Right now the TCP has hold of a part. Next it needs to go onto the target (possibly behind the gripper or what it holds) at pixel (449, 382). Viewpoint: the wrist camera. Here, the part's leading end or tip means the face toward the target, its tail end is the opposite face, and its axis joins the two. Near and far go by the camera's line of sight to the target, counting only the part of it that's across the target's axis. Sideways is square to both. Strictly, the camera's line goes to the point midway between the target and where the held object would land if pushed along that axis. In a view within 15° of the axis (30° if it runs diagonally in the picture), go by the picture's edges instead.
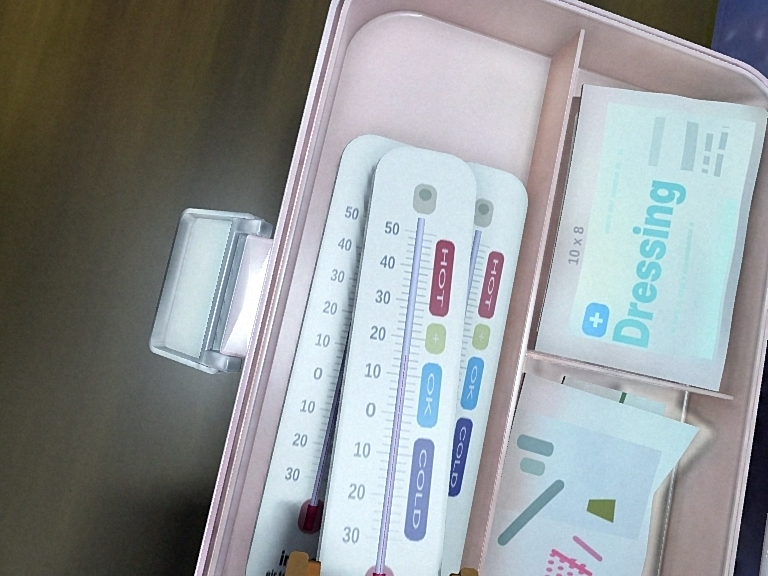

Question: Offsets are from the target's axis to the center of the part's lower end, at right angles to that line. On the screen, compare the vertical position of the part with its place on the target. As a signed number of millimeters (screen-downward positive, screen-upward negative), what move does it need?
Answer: -11 mm
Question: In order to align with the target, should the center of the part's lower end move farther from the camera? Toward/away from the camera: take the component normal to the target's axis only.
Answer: Yes
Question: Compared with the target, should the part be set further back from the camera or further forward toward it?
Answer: Further back
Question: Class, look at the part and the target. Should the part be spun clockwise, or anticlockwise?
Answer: clockwise
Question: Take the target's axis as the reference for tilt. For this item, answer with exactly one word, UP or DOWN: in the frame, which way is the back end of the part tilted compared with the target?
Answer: UP
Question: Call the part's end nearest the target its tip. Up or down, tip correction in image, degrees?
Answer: Up 6.3°
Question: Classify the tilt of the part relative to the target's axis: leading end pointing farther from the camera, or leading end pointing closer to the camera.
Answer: Farther
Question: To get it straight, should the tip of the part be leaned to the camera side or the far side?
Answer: Lean it 7.2° to the camera side.
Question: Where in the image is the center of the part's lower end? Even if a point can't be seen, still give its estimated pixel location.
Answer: (395, 395)
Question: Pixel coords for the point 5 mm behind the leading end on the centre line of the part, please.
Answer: (398, 396)
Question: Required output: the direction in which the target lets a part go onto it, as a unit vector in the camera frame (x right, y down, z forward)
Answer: [-0.20, 0.05, 0.98]
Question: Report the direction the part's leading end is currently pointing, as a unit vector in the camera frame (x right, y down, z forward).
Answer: [-0.14, 0.20, 0.97]
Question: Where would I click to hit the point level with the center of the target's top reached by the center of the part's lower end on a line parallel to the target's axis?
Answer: (385, 388)
